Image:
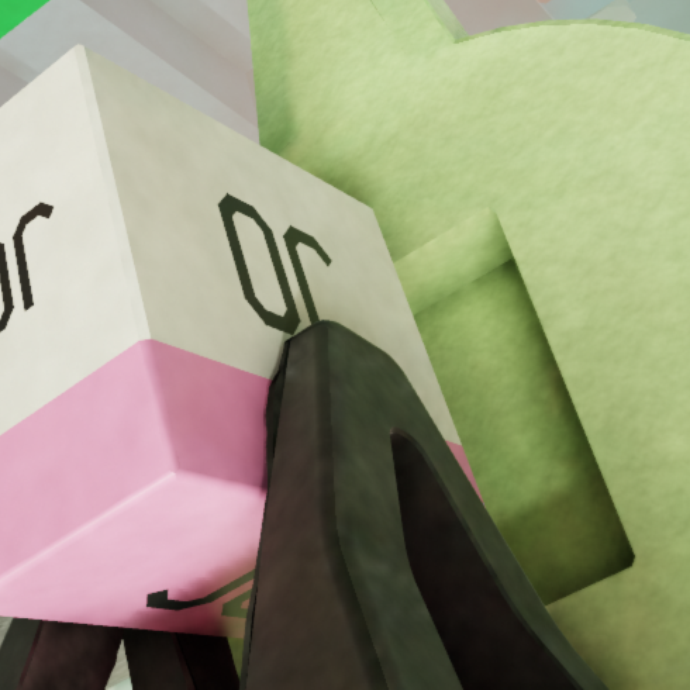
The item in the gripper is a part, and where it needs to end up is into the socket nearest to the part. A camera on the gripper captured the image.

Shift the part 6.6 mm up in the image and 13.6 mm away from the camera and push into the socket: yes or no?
No. That move goes the wrong way. Tilt the part's rear end 5° up in the image, pivoting on its leading end. Shift the part 6.6 mm up in the image and 13.6 mm toward the camera. Then slide it straight in.
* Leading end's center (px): [346, 414]
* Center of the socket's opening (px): [458, 417]
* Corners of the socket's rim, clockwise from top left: [321, 306], [492, 203], [638, 563], [418, 664]
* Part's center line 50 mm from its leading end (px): [87, 327]
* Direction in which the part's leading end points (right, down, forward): [0.59, 0.35, 0.73]
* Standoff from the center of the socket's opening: 4.4 mm
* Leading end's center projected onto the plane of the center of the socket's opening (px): [364, 422]
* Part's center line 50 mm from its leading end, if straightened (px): [96, 289]
